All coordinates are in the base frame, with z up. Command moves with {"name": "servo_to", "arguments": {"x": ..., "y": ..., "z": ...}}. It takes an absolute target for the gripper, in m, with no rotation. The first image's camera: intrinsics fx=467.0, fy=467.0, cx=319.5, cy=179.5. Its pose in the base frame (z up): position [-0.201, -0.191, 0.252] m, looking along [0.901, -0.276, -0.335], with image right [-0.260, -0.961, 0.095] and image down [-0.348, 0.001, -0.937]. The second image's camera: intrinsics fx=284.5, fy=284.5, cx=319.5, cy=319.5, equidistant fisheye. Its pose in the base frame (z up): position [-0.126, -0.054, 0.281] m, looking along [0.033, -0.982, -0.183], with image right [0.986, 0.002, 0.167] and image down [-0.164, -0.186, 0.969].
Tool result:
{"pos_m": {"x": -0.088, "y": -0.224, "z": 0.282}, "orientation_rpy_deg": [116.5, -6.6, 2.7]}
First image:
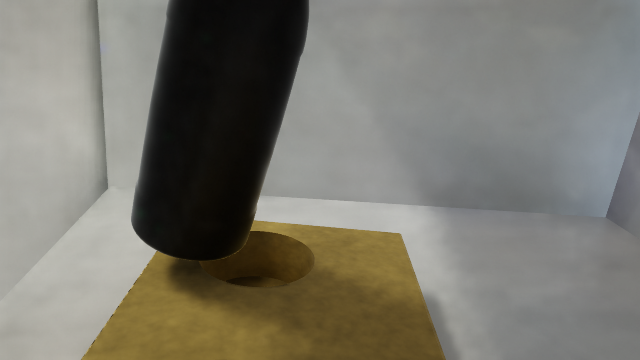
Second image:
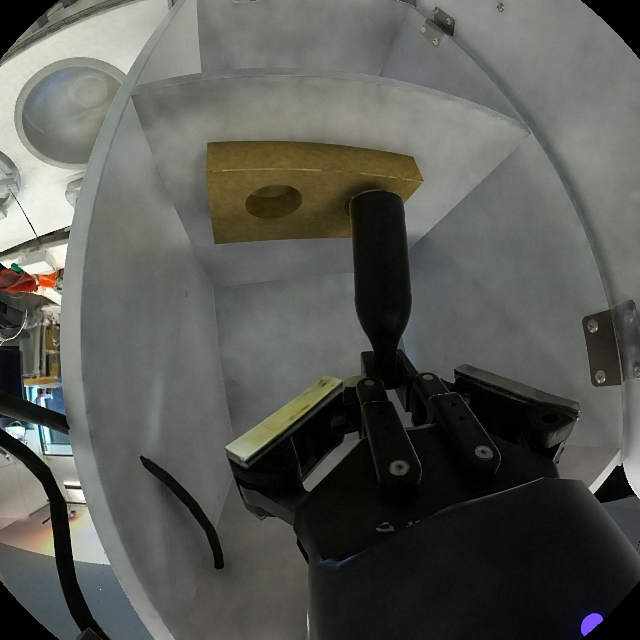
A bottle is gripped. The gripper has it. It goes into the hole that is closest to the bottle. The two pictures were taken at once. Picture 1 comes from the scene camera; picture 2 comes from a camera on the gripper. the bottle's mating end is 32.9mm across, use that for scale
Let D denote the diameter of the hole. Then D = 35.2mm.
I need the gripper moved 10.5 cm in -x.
{"name": "servo_to", "arguments": {"x": -0.193, "y": -0.224, "z": 0.282}}
